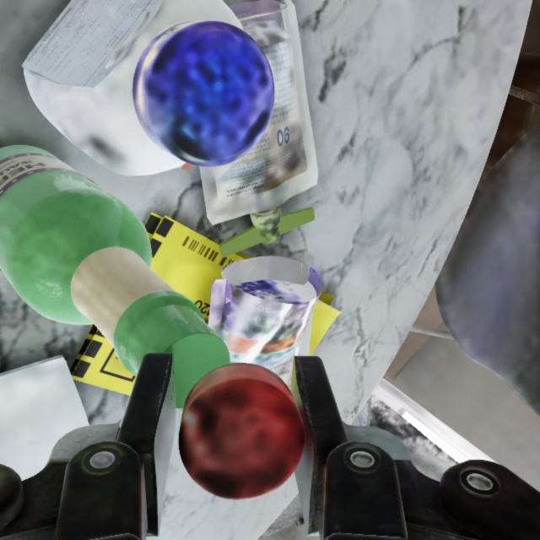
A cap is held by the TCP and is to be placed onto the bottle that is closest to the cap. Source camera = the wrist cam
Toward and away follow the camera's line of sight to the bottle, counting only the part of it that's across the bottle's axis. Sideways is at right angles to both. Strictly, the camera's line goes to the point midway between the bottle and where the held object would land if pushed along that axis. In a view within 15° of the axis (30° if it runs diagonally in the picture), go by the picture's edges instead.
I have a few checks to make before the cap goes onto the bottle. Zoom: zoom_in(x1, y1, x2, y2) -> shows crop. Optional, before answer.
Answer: zoom_in(90, 250, 330, 490)
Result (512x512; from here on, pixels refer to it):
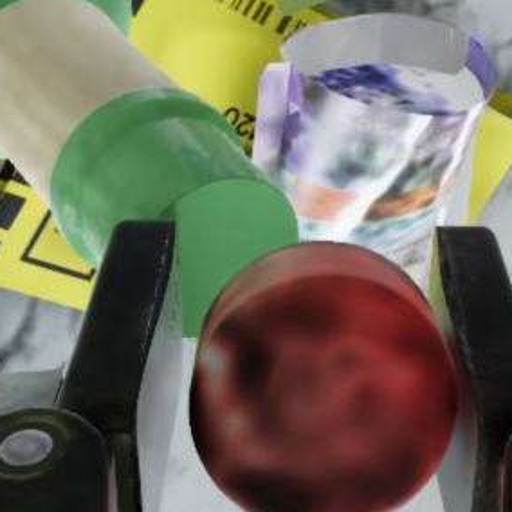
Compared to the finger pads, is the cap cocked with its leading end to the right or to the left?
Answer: Left
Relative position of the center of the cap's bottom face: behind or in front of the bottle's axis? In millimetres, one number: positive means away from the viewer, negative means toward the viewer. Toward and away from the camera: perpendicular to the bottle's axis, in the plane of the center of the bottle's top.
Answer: -2.9
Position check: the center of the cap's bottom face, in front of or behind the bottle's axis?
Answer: In front
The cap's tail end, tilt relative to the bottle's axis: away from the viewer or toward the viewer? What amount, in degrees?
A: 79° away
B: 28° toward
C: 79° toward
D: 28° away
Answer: B
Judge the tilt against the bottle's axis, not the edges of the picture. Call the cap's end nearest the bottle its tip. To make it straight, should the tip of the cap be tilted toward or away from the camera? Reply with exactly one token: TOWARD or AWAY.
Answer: TOWARD
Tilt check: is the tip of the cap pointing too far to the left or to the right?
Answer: right
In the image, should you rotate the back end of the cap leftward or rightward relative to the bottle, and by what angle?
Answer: Rightward, 11°
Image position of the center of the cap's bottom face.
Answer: x=319, y=359
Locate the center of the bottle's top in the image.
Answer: x=219, y=260
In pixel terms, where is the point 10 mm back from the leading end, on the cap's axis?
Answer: x=326, y=399
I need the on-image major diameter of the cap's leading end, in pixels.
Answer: 248 px
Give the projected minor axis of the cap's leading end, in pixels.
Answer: 234 px
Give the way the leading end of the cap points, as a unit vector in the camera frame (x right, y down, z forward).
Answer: [-0.11, -0.12, 0.99]
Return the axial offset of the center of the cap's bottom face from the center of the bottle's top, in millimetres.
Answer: 25.1 mm
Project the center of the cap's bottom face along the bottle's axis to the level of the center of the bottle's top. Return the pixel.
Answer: x=214, y=239
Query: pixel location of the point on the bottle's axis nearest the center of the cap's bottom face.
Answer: x=324, y=382
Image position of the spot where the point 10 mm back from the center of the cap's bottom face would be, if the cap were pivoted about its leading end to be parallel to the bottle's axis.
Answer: x=371, y=418
